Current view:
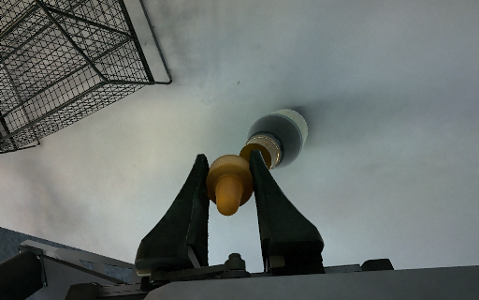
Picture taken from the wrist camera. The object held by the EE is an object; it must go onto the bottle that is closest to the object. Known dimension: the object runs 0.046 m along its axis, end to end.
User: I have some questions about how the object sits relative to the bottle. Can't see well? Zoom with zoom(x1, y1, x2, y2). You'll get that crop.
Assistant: zoom(170, 110, 310, 250)
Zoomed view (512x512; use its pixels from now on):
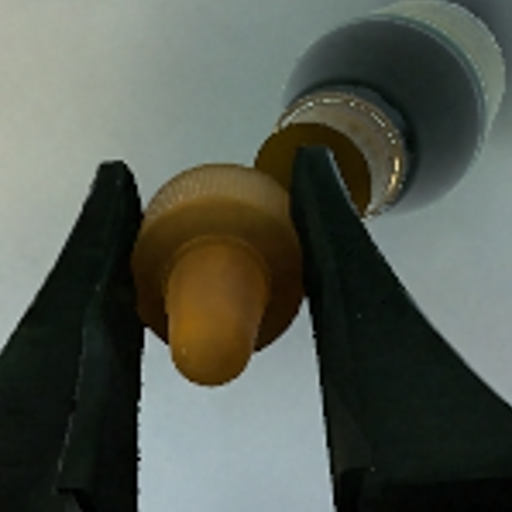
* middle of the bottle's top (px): (310, 182)
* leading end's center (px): (222, 240)
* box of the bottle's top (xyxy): [251, 121, 372, 241]
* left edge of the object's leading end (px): (139, 241)
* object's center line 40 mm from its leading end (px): (211, 342)
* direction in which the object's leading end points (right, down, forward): [0.00, -0.26, 0.97]
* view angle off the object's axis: 21°
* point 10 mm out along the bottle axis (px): (296, 196)
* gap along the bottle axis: 20.1 mm
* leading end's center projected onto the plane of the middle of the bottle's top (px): (257, 209)
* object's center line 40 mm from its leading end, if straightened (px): (121, 327)

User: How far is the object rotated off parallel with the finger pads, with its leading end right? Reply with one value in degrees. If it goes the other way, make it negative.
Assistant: 1

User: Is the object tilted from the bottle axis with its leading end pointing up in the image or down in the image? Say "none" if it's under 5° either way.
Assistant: none

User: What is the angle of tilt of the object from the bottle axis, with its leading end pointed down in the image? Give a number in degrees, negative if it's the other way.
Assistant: -2

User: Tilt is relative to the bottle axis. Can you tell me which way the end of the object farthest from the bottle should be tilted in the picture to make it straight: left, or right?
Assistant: Left

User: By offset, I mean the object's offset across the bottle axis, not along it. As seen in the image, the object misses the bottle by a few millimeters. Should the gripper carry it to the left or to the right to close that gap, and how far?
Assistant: To the right, 11.4 mm

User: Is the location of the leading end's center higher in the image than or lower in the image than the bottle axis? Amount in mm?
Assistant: lower, 6.9 mm
